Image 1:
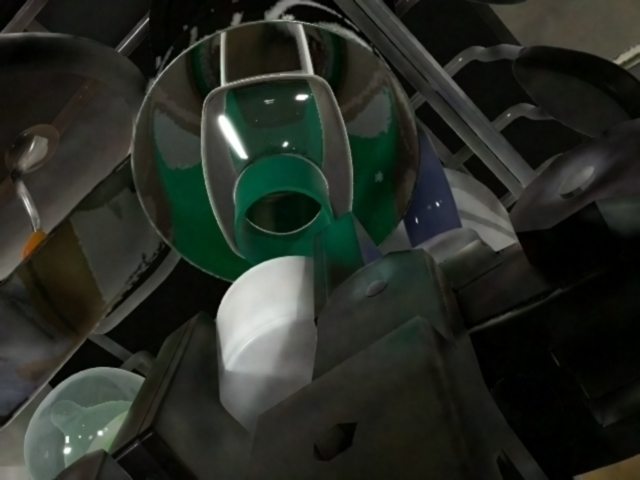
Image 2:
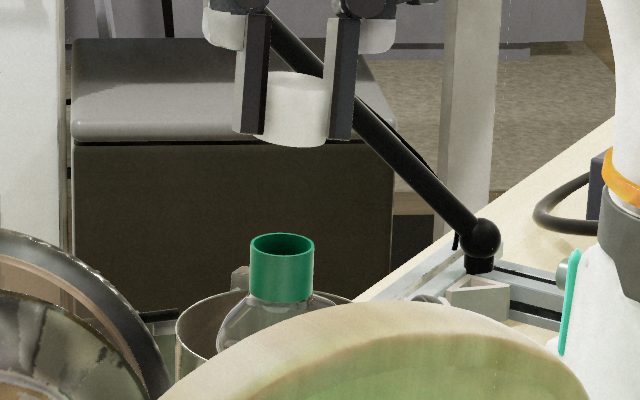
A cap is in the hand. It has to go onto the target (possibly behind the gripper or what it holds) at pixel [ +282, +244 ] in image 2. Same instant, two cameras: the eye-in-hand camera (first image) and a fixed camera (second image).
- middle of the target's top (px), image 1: (285, 232)
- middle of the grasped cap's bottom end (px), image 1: (291, 323)
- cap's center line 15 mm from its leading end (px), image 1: (304, 378)
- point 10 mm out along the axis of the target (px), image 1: (287, 258)
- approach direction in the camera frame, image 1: [-0.09, -0.49, 0.87]
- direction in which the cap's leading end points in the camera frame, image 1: [-0.15, -0.40, 0.91]
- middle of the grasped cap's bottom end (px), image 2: (288, 136)
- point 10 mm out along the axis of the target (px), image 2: (283, 214)
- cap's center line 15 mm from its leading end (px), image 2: (294, 90)
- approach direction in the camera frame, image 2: [-0.03, 0.94, 0.35]
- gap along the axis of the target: 34.8 mm
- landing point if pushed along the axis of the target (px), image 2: (285, 240)
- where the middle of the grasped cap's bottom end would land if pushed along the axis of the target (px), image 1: (282, 218)

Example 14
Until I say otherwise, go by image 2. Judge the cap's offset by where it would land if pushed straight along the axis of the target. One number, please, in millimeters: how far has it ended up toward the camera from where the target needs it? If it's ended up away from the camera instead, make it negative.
-3.0 mm

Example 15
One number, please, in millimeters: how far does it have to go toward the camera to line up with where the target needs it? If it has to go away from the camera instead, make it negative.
+3.0 mm

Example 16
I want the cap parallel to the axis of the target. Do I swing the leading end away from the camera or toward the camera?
away

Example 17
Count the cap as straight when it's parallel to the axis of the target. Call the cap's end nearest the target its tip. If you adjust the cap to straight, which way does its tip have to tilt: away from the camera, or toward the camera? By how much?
Away from the camera, 3.7 degrees

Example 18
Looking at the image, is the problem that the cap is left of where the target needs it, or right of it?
It's right of it.

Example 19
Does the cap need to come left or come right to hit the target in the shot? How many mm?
Left, 0.9 mm

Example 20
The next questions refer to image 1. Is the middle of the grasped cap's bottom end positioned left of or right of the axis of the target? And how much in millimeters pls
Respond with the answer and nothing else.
left, 0.4 mm

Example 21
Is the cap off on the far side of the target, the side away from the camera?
No

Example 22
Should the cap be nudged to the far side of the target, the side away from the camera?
Yes

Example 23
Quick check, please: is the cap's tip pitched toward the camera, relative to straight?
No
